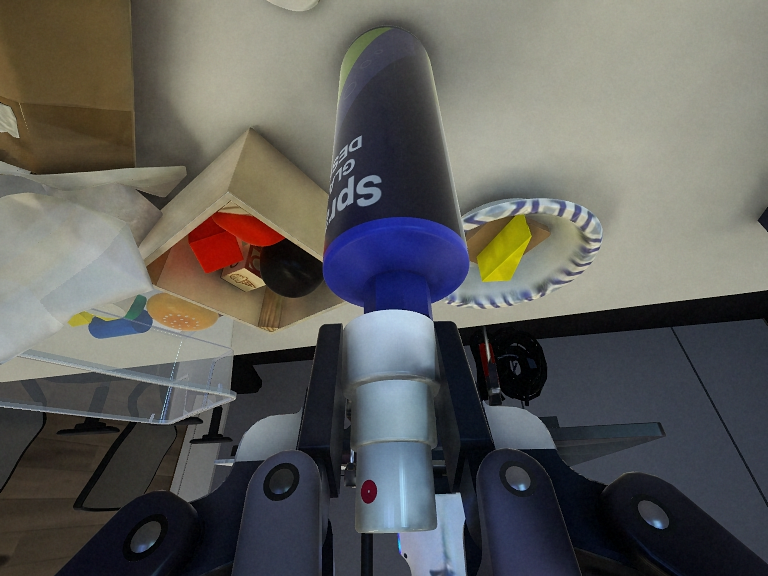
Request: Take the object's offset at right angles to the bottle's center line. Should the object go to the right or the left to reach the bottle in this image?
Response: The right
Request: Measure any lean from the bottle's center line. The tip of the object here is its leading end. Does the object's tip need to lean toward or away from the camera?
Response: It needs to lean toward the camera.
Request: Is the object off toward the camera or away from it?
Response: toward
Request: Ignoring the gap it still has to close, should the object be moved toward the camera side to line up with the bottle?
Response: No
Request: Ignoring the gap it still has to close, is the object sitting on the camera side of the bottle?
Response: Yes
